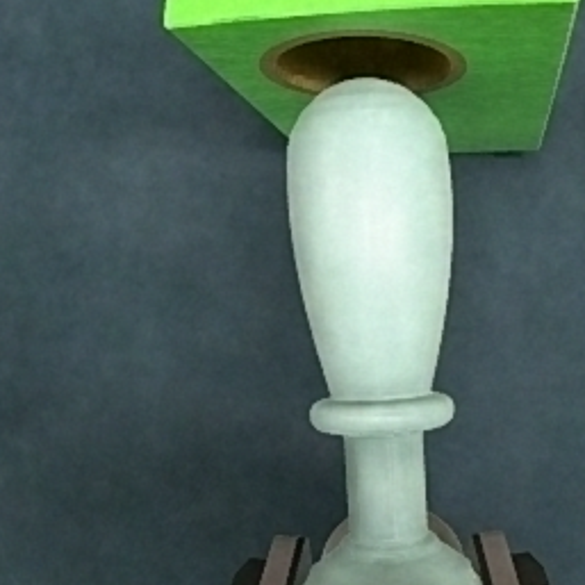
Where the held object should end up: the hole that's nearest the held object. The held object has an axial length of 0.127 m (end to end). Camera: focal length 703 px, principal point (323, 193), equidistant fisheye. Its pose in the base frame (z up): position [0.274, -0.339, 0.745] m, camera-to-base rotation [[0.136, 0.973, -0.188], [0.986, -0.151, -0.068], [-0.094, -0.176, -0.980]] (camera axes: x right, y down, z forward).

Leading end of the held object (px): (362, 81)
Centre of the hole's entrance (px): (362, 69)
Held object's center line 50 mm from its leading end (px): (376, 330)
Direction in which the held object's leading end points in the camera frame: [-0.05, -0.98, 0.20]
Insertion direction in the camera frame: [0.02, -0.98, 0.17]
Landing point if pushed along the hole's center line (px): (362, 69)

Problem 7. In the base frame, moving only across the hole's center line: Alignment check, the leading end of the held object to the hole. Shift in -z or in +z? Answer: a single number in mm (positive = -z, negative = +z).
0

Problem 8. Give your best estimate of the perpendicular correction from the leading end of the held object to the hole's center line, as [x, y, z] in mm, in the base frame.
[0.0, 0.2, 0.1]

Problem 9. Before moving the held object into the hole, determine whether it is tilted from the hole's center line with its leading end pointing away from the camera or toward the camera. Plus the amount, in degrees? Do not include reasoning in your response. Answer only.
Away, 1 degree

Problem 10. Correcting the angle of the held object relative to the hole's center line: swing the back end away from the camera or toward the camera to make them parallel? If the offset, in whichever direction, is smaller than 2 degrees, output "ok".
ok

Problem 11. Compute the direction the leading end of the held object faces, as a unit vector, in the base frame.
[-1.00, 0.09, -0.02]

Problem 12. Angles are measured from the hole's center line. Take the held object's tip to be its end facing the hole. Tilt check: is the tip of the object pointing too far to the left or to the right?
left

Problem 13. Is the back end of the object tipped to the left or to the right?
right

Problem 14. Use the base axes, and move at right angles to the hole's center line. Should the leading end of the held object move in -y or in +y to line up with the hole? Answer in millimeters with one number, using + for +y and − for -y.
0
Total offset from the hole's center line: 0 mm
